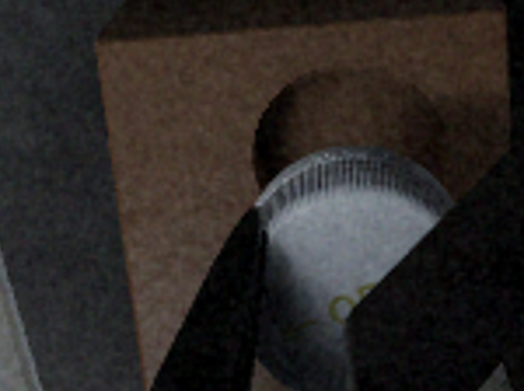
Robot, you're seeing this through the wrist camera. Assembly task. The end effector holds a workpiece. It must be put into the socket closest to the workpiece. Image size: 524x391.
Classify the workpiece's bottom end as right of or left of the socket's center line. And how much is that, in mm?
left, 0.3 mm

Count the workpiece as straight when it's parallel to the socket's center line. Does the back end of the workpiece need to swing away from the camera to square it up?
Yes

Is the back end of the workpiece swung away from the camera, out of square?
No

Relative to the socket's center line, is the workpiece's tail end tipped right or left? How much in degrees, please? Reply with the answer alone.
0°
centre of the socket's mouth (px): (351,156)
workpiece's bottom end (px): (354,248)
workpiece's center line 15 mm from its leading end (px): (357,300)
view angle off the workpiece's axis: 24°
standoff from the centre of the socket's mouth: 31.1 mm
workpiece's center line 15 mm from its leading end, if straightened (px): (357,308)
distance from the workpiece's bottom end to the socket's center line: 0.3 mm
